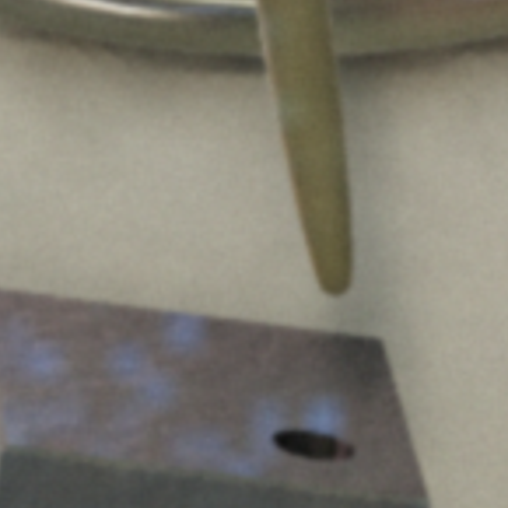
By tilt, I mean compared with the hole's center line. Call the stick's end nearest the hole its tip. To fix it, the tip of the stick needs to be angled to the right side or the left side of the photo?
It needs to be angled to the left side.
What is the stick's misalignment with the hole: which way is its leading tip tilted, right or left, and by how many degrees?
Right, 15.4 degrees
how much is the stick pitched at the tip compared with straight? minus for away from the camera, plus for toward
-18.7°
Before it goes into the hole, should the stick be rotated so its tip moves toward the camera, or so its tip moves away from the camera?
It should be rotated so its tip moves toward the camera.
